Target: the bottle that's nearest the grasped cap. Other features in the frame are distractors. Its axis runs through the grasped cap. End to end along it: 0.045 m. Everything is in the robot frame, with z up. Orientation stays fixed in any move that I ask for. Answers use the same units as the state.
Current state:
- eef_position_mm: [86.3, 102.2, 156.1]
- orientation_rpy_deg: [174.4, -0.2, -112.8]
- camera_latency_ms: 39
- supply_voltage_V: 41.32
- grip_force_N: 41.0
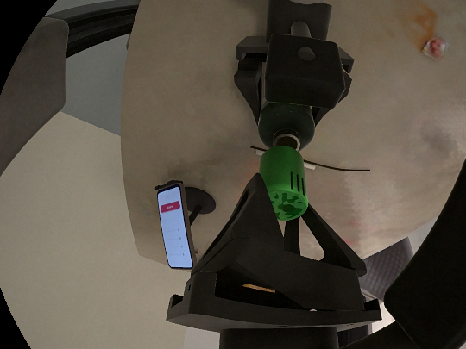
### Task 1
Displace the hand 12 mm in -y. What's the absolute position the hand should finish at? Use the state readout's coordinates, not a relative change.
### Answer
[86.3, 90.2, 156.1]
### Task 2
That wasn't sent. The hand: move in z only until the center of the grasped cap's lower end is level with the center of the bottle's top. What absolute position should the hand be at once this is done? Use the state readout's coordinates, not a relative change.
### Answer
[86.3, 102.2, 128.5]
